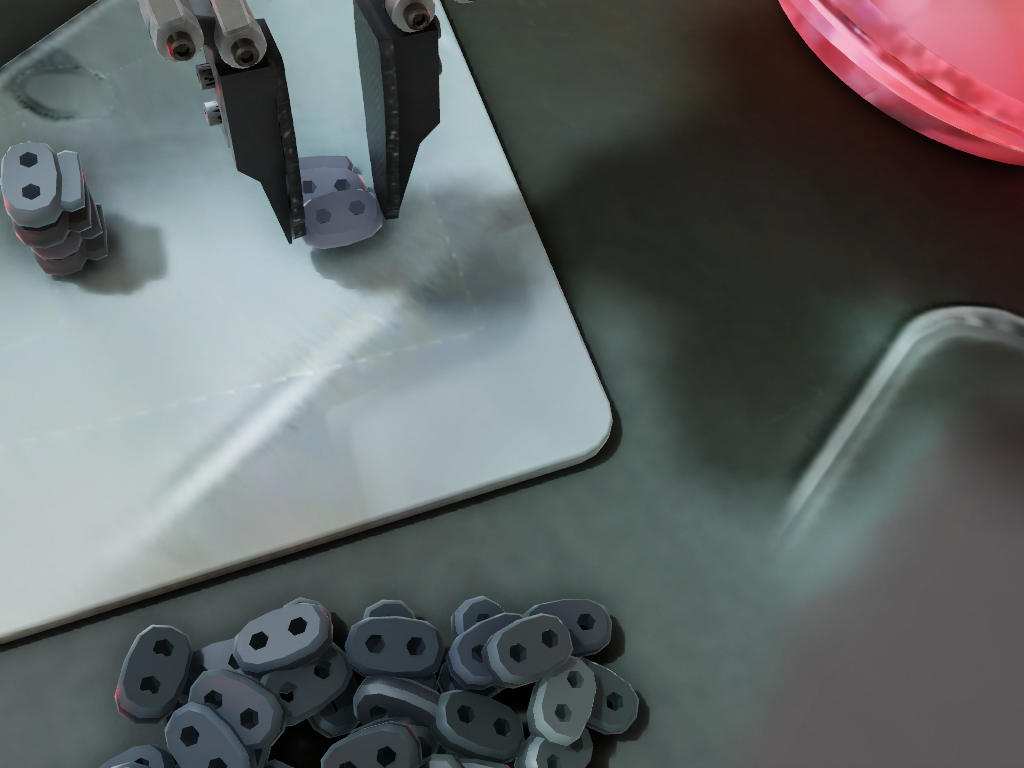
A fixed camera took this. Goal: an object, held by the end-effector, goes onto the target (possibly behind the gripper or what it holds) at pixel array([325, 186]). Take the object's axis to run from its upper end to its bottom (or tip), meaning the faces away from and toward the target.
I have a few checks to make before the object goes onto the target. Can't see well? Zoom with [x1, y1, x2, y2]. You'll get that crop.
[220, 110, 430, 320]
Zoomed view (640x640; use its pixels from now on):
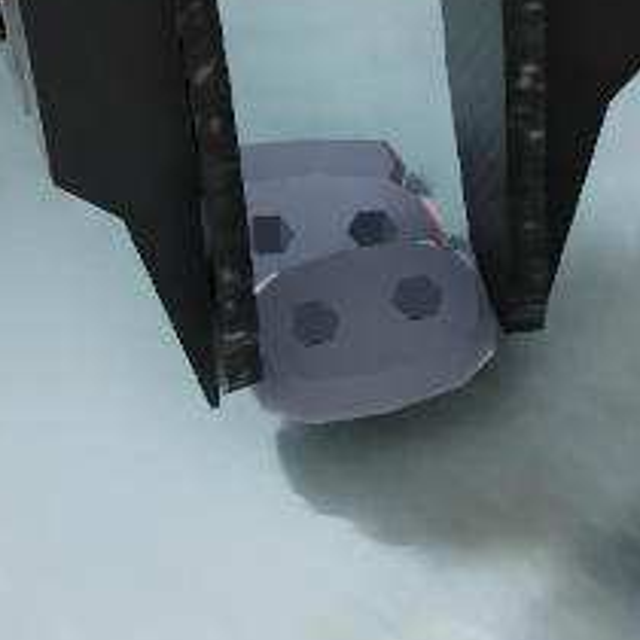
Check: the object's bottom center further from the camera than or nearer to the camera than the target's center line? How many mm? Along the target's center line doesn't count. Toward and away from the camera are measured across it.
13.7 mm nearer
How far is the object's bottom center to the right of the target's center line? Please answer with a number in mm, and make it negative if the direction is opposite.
4.1
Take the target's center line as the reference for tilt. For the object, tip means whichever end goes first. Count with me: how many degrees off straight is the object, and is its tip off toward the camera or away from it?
3 degrees, away from the camera.
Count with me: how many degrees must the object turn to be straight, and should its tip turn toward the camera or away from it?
3 degrees, toward the camera.
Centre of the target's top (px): (320, 231)
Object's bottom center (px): (364, 352)
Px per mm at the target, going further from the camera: 9.7
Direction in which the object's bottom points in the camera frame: [-0.15, 0.37, 0.92]
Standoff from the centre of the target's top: 2.8 mm
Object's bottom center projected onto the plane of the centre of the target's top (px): (363, 369)
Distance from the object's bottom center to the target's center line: 14.3 mm
